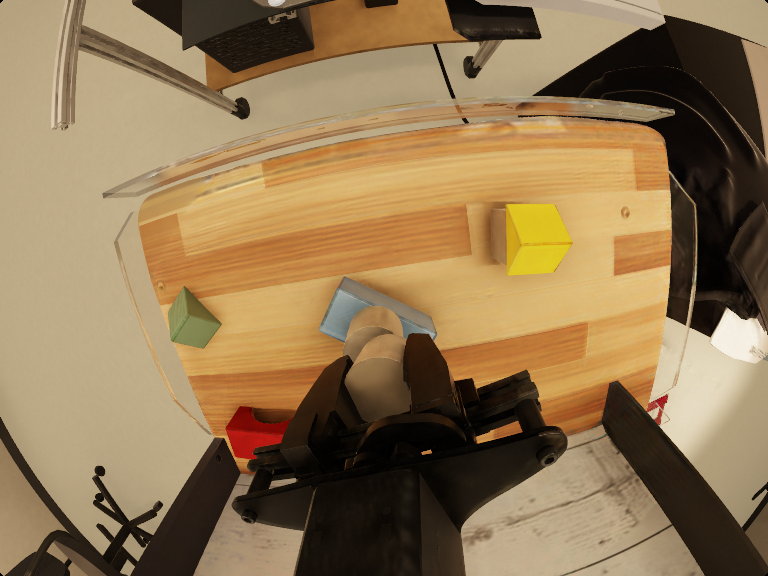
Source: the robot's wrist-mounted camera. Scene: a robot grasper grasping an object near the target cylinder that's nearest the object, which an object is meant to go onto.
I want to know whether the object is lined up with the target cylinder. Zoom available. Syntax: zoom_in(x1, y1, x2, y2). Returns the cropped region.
zoom_in(330, 290, 480, 440)
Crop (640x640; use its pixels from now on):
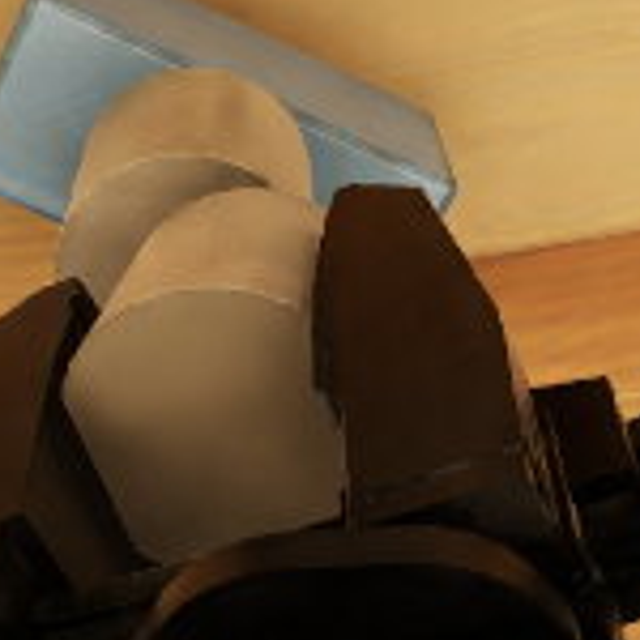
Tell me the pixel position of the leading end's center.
(259, 316)
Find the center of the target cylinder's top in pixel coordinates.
(186, 277)
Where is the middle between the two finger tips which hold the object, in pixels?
(237, 321)
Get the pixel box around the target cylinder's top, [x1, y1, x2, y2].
[53, 154, 319, 390]
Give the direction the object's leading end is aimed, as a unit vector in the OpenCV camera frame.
[0.14, -0.14, 0.98]
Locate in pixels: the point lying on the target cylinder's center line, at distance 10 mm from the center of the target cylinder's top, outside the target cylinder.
(181, 322)
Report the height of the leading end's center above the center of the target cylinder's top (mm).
5.6
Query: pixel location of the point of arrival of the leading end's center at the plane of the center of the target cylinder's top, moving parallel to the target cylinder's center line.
(258, 292)
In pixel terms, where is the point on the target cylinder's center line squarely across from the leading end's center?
(183, 302)
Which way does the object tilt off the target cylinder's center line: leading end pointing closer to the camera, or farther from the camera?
Farther
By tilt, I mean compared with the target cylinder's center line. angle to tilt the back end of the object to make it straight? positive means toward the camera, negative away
-7°
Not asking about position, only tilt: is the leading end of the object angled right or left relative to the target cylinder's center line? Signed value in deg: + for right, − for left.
7
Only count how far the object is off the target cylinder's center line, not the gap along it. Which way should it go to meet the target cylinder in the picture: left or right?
Left
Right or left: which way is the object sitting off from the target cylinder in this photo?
right
